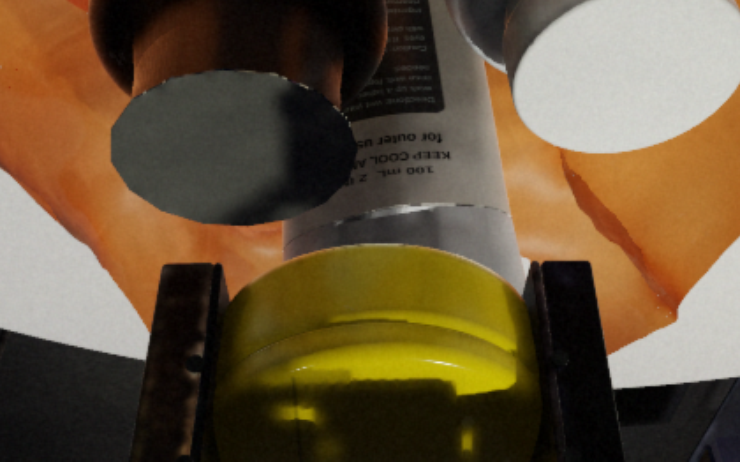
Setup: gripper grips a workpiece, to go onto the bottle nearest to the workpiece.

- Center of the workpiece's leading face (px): (377, 339)
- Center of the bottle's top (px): (235, 155)
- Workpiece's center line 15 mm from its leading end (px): (378, 451)
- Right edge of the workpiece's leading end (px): (529, 340)
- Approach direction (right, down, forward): [-0.10, -0.74, 0.67]
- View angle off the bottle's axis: 50°
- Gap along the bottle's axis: 33.3 mm
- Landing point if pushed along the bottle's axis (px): (363, 142)
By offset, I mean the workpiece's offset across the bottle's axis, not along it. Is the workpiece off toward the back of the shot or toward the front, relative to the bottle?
Toward the front
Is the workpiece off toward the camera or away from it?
toward
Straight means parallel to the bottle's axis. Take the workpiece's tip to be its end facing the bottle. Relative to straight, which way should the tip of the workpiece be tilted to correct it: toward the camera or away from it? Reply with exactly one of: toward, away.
toward
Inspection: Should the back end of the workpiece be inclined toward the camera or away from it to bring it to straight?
The back end should be inclined 4° away from the camera.
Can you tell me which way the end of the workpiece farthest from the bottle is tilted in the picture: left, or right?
Left
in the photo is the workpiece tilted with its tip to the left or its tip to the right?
right
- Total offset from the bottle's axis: 19.4 mm
